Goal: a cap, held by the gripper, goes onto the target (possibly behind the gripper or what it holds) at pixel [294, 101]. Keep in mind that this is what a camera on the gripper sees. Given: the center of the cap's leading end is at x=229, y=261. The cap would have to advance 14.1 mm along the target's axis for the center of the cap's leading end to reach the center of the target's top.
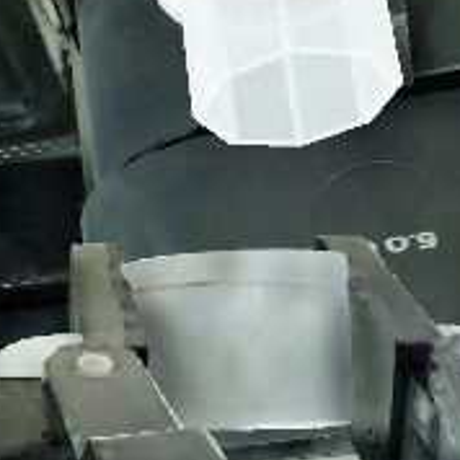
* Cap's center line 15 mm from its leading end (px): x=237, y=367
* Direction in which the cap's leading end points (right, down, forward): [-0.03, -0.99, 0.16]
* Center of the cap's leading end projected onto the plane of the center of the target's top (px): x=218, y=174
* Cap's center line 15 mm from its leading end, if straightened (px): x=242, y=362

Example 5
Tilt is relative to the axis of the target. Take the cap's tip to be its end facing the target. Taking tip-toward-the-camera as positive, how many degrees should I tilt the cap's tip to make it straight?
-14 degrees

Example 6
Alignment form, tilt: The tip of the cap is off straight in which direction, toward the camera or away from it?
The tip is off straight by 14° toward the camera.

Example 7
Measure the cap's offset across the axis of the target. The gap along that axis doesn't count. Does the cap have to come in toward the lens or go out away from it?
in

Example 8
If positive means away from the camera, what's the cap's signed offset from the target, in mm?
+17.8 mm

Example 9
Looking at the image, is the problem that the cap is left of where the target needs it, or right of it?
It's left of it.

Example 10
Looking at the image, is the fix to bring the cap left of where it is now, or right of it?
The fix is to bring it right.

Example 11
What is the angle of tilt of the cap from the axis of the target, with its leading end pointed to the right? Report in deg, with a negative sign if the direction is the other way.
4
